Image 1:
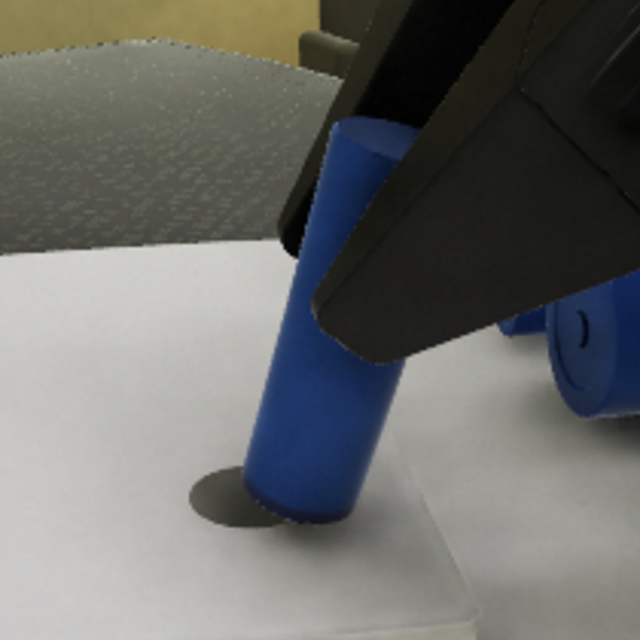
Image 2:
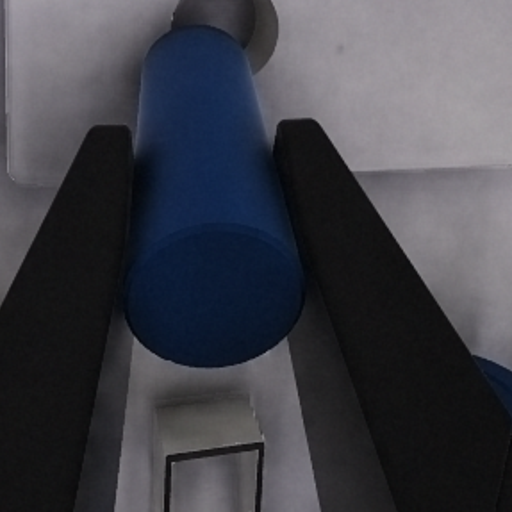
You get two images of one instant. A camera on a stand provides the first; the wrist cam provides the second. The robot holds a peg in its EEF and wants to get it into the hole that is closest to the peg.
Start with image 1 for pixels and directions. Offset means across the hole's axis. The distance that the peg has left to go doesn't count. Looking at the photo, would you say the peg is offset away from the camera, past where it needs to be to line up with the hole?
No
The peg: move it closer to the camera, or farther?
Farther
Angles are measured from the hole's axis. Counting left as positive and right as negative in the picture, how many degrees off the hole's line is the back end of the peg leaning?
-13°
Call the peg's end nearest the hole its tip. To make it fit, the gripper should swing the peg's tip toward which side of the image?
Right
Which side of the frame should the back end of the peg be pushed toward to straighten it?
Left
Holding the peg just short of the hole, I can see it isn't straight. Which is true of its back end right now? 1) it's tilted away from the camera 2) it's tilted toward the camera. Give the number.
2
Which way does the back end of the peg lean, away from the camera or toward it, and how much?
Toward the camera, 6 degrees.
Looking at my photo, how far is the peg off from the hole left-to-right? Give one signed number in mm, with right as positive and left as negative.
+7 mm
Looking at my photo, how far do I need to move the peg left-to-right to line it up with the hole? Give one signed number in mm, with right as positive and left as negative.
-7 mm
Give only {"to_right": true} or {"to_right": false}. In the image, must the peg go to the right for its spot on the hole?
{"to_right": false}
